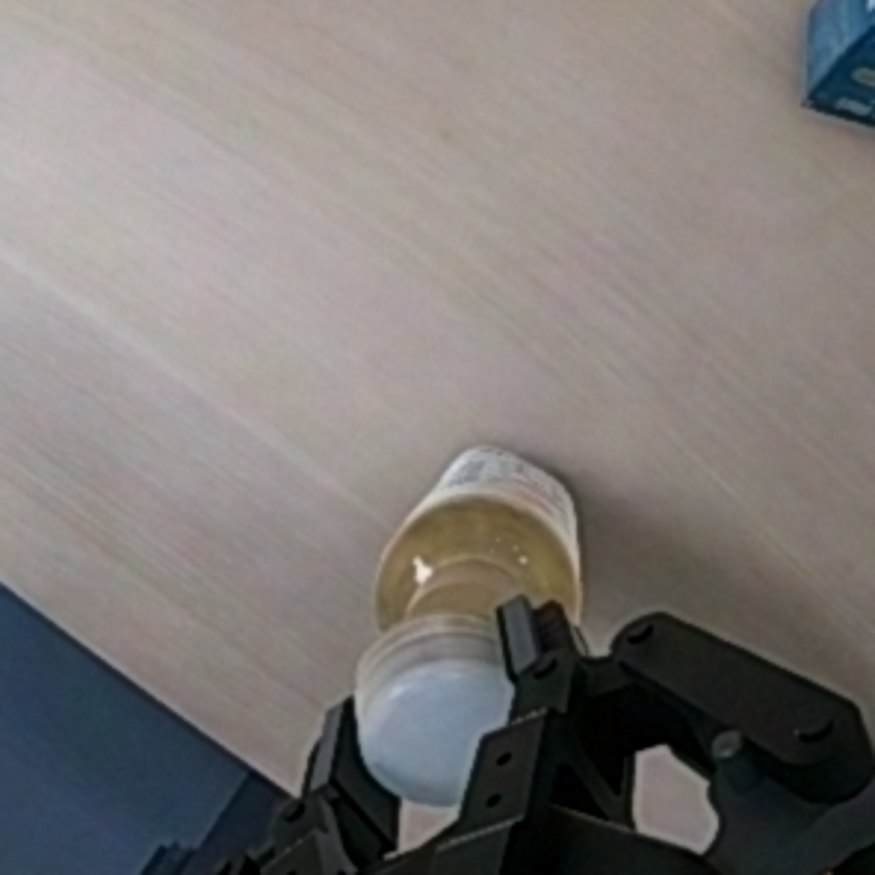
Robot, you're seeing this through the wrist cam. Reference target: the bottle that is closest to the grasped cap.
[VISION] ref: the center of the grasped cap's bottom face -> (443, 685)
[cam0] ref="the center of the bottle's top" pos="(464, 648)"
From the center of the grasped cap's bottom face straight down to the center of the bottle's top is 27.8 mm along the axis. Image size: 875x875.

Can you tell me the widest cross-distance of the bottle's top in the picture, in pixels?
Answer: 137
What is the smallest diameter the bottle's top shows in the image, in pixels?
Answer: 128
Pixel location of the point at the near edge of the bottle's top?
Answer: (481, 584)
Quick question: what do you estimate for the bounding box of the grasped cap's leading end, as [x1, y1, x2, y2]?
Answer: [354, 608, 532, 753]
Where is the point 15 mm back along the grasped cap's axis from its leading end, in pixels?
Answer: (450, 726)
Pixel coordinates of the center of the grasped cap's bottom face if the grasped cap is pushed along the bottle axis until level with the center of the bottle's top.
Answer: (454, 646)
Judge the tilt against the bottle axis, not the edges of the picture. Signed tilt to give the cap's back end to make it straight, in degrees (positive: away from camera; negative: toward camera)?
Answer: -11.9°
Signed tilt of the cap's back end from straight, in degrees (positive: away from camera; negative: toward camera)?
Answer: +11.9°
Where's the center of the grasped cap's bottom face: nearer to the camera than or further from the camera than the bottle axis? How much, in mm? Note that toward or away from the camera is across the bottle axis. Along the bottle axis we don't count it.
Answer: 0 mm
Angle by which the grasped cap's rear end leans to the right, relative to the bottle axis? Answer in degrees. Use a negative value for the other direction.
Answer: 14.4
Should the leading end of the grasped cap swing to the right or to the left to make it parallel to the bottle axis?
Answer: Right
